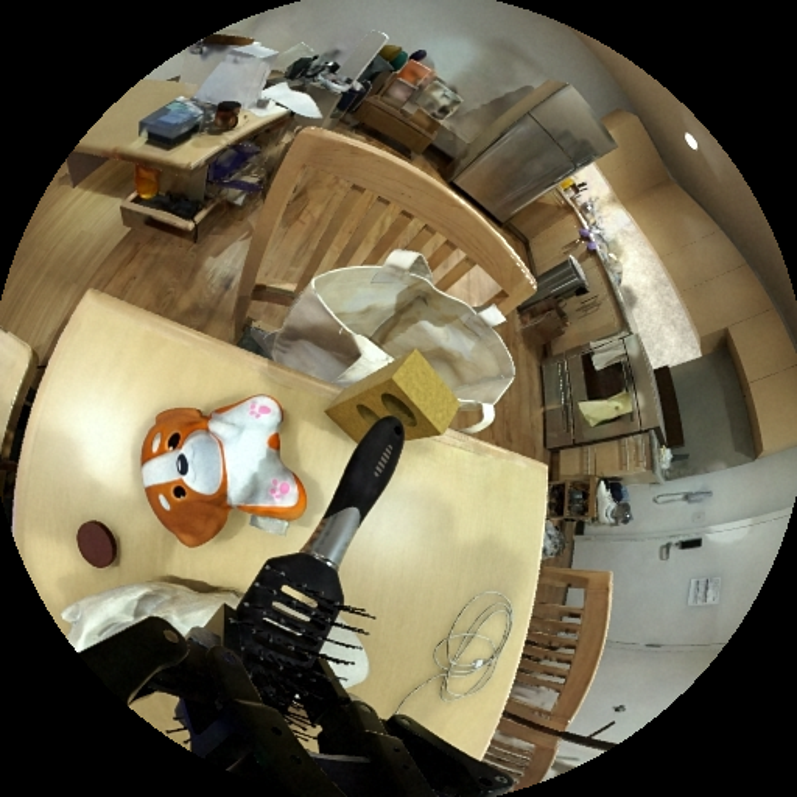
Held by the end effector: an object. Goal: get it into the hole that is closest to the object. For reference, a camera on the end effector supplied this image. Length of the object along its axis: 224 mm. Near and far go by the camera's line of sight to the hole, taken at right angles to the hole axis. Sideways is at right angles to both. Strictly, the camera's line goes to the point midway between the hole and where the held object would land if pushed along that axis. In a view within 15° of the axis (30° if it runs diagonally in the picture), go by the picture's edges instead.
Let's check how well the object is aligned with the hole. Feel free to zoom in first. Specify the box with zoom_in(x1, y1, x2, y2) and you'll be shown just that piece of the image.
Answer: zoom_in(280, 380, 510, 610)
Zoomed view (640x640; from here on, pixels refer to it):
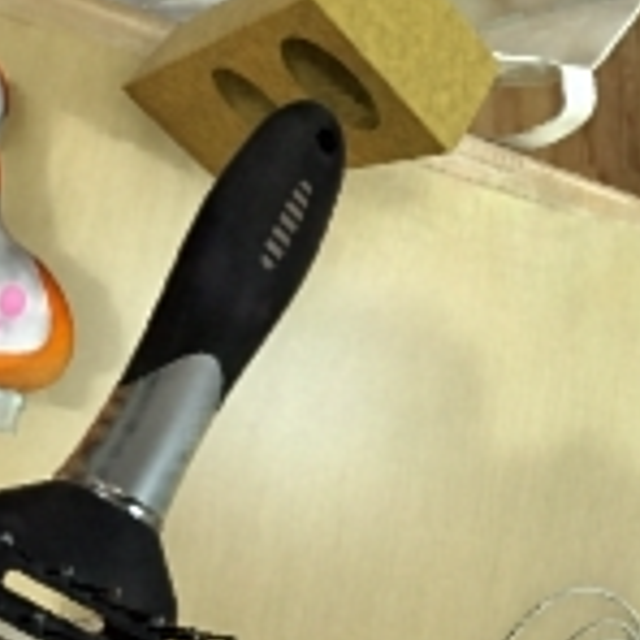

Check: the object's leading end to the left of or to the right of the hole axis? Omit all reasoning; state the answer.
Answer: Right

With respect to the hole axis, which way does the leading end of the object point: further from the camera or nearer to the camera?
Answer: Further

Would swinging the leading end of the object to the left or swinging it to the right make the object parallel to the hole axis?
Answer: Right
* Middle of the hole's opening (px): (329, 85)
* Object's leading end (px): (326, 110)
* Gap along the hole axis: 5.4 mm
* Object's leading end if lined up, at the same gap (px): (318, 100)
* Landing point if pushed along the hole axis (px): (336, 96)
